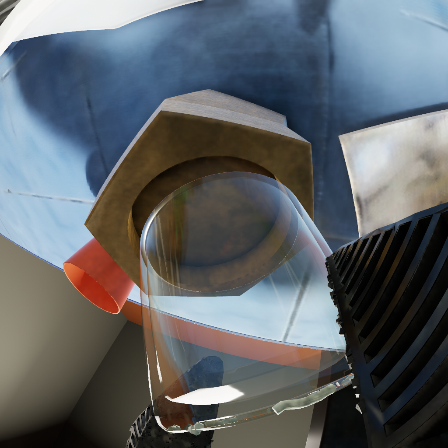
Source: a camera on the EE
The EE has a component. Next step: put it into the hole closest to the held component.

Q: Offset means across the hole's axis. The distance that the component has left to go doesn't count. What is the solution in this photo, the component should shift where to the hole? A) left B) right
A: A
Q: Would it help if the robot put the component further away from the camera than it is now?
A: No
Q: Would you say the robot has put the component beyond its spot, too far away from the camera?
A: Yes
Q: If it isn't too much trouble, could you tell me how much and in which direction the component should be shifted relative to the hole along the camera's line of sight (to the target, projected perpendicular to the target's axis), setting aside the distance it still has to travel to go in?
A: 1.1 mm toward the camera
